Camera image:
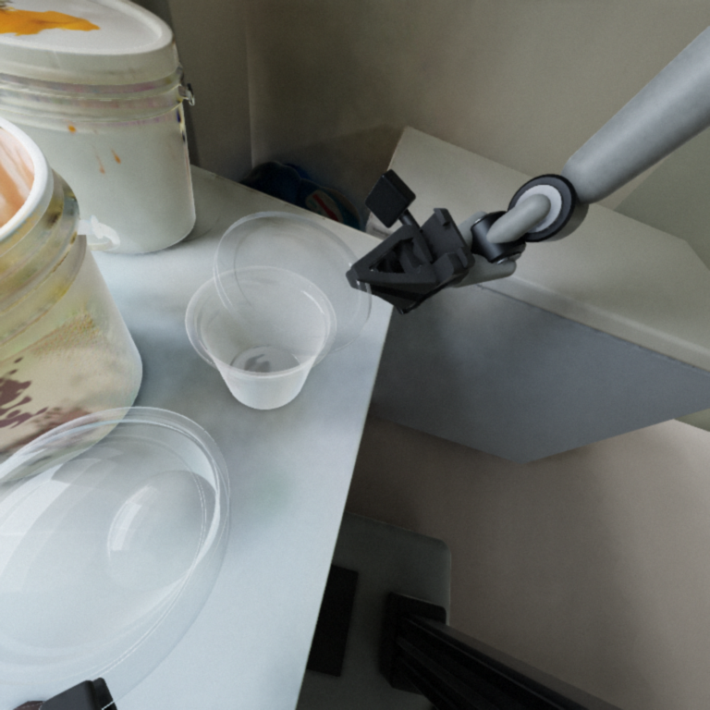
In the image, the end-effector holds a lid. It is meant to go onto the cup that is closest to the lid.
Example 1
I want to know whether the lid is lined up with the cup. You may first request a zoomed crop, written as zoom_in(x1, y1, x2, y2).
zoom_in(70, 90, 450, 470)
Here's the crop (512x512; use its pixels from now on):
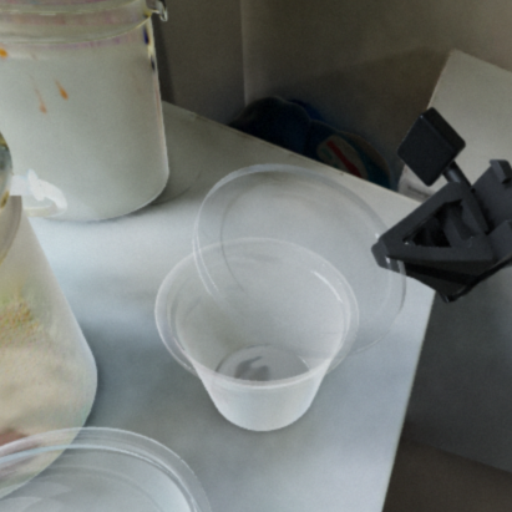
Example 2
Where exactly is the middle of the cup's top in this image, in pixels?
[264, 303]
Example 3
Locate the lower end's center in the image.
[311, 259]
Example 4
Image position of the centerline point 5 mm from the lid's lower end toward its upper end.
[314, 254]
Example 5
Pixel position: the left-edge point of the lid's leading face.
[193, 226]
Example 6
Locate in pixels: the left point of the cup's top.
[156, 294]
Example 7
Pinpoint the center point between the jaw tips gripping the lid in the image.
[378, 251]
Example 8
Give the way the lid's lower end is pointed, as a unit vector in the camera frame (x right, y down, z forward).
[-0.48, 0.35, 0.81]
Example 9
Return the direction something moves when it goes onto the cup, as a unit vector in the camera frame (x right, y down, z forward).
[-0.25, 0.53, 0.81]
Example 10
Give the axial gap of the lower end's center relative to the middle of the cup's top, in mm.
29.6 mm
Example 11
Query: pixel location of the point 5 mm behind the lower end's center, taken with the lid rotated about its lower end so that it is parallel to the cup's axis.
[312, 252]
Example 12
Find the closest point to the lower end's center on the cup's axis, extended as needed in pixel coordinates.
[264, 269]
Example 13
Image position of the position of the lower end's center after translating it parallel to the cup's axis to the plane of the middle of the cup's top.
[307, 292]
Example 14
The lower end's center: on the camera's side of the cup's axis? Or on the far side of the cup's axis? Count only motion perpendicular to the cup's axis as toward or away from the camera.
far side
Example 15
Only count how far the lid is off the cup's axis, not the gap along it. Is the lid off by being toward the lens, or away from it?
Away from the lens, 12.7 mm.
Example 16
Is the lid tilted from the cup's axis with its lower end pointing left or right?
left
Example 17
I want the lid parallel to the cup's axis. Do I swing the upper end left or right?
left
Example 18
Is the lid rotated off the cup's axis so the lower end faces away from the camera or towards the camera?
away
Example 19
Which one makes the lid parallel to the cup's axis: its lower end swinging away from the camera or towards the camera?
towards
